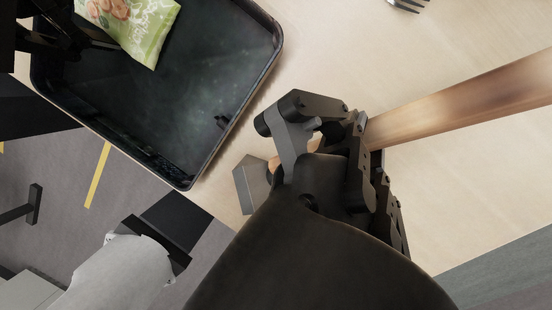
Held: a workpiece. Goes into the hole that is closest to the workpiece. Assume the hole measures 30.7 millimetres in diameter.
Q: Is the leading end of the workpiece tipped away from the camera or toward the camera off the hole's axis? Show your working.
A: If it were straight, the workpiece would be seen about 46° from end-on
It's seen about 42° from end-on
Its rear end leans 46 - 42 = 4° toward the camera, so its leading end points away from the camera
Answer: away

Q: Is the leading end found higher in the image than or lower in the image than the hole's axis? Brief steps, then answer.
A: Leading end at (275, 166), hole at (274, 176)
Gap along the axis ≈ 5.6 mm
Pushed straight in, it lands at (272, 167)
Its miss has a component of 9.4 px up in the image
Scale that way ≈ 0.72 px/mm
Offset = 9.4 / 0.72 = 13.1 mm
Answer: higher
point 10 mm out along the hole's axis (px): (279, 175)
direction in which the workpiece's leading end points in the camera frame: [-0.64, 0.26, 0.72]
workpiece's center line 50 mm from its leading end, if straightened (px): (303, 155)
